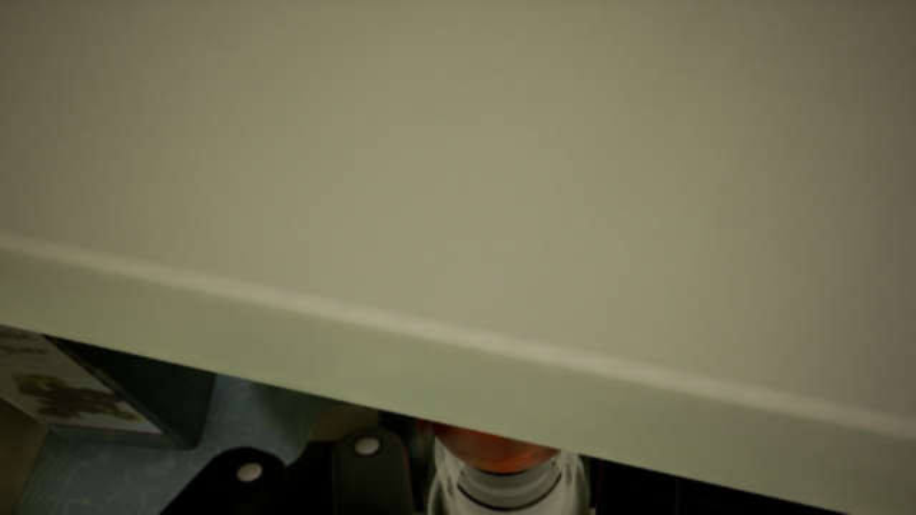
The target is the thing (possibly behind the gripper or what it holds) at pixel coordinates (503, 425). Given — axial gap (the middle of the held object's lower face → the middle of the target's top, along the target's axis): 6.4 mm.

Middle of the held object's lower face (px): (504, 395)
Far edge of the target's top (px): (497, 365)
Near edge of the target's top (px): (509, 489)
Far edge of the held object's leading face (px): (496, 323)
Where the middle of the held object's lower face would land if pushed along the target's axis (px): (505, 405)
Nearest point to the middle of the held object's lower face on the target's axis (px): (502, 415)
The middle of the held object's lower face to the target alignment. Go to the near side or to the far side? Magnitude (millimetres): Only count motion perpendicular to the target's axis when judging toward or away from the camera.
4.1 mm to the near side
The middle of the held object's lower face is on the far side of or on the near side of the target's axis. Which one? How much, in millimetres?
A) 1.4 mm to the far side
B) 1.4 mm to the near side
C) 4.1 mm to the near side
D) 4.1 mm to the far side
D
